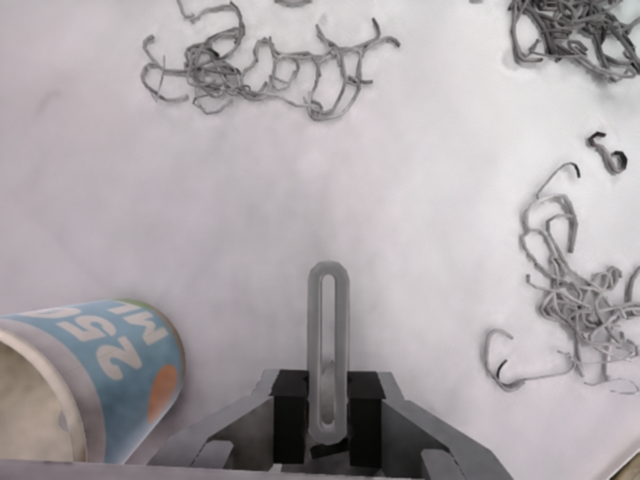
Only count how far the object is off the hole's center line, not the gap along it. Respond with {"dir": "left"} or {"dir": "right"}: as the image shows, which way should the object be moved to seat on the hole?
{"dir": "right"}

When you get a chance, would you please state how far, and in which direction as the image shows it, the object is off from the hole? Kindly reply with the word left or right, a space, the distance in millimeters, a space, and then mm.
left 0.8 mm

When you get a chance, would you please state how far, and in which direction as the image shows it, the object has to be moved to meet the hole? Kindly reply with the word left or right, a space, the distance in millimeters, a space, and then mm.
right 0.8 mm

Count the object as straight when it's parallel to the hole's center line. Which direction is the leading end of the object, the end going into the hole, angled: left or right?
left

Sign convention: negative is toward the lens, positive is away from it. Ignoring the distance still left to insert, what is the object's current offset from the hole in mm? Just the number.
-1.4

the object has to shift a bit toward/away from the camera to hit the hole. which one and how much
away, 1.4 mm

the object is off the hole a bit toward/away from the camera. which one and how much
toward, 1.4 mm
